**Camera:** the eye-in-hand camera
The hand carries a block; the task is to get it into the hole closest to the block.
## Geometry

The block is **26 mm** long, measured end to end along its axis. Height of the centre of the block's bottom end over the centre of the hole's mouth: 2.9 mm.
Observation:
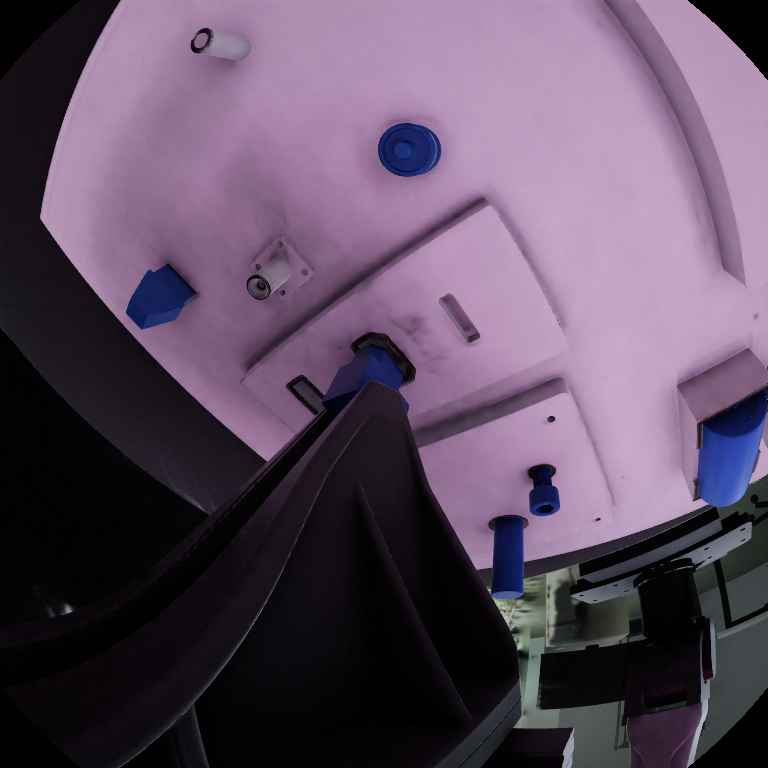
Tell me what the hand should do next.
It's lined up and straight, so slide it straight in.
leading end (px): (383, 365)
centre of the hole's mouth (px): (384, 359)
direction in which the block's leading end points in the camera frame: [0.22, -0.62, 0.75]
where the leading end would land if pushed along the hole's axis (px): (385, 360)
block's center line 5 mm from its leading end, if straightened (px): (379, 375)
